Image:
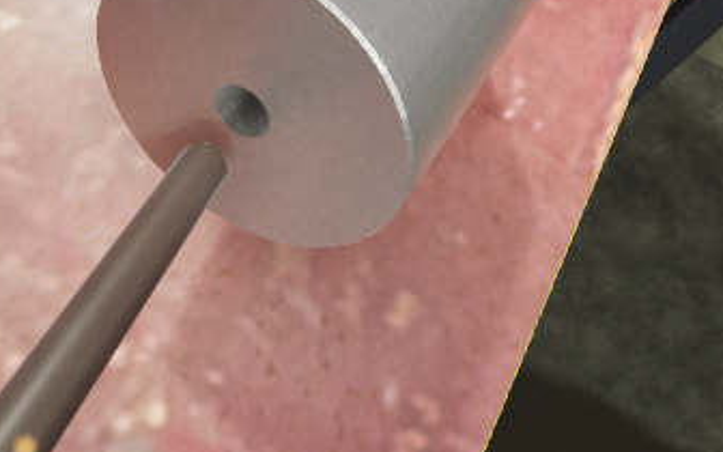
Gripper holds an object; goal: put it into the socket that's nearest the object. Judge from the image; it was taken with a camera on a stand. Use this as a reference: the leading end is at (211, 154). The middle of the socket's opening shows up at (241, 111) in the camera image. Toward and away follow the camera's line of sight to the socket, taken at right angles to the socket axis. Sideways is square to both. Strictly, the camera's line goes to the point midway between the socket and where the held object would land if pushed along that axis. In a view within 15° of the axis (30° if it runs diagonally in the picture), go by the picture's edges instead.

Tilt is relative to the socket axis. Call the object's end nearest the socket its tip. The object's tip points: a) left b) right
a
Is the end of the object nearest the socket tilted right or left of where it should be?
left
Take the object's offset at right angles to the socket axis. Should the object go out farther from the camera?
No
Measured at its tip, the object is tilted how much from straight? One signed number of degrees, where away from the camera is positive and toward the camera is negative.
+4°
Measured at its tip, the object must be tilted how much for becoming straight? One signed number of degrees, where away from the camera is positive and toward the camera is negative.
-4°
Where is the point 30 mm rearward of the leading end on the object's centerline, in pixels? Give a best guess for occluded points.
(96, 317)
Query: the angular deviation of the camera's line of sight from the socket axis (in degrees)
51 degrees
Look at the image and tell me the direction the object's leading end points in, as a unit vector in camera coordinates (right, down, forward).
[0.41, -0.65, 0.64]
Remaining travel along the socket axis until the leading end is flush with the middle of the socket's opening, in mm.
4.4 mm
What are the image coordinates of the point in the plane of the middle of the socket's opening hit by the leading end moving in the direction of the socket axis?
(228, 135)
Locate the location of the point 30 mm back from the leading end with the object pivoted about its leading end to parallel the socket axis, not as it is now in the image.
(71, 308)
